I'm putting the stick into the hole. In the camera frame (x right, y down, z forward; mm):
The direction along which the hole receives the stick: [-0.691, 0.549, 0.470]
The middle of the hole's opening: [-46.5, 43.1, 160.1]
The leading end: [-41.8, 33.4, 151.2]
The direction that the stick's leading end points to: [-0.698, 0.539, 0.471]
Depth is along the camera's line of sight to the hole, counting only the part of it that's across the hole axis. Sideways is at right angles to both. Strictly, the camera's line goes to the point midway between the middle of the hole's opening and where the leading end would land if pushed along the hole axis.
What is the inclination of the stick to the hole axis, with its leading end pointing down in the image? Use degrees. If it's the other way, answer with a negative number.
-1

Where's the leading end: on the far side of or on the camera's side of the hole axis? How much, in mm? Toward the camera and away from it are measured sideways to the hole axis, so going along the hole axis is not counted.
Camera's side, 3.3 mm

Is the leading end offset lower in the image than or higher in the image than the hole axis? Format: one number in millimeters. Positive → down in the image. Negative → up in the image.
-4.6
